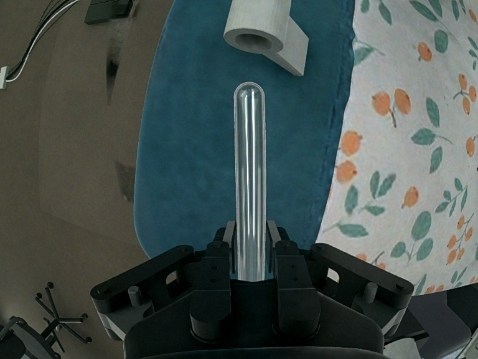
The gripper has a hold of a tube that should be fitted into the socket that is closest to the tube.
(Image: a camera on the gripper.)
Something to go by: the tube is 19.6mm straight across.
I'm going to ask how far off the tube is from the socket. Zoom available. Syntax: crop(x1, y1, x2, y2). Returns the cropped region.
crop(110, 0, 310, 200)
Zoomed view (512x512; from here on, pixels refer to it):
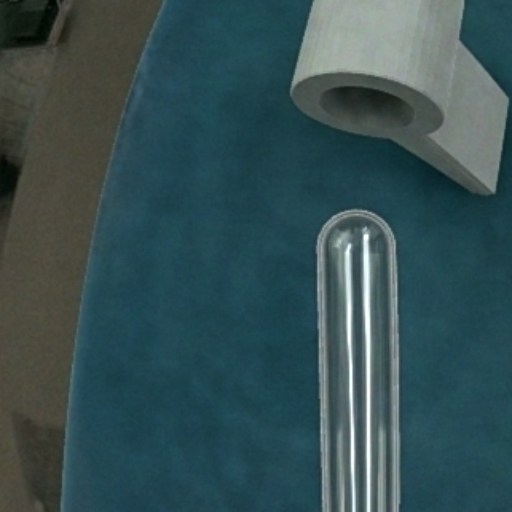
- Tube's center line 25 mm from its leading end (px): x=357, y=307
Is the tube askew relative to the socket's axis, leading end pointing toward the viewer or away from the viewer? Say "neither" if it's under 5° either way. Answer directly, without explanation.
neither
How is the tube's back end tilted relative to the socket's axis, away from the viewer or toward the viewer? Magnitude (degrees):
2° toward
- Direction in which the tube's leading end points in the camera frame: [-0.02, -0.99, -0.17]
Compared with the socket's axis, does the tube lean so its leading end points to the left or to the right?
Left
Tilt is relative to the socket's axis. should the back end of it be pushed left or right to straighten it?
left
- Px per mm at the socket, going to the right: 4.1
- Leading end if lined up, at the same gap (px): x=347, y=202
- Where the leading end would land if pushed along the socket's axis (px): x=373, y=121
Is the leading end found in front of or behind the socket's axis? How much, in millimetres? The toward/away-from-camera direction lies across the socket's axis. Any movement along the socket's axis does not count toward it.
7 mm behind
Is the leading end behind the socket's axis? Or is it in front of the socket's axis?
Behind
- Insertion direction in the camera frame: [0.19, -0.96, -0.19]
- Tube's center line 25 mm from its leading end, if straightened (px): x=336, y=305
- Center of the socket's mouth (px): x=367, y=108
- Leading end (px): x=355, y=211
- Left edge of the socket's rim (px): x=318, y=100
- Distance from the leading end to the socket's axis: 8 mm
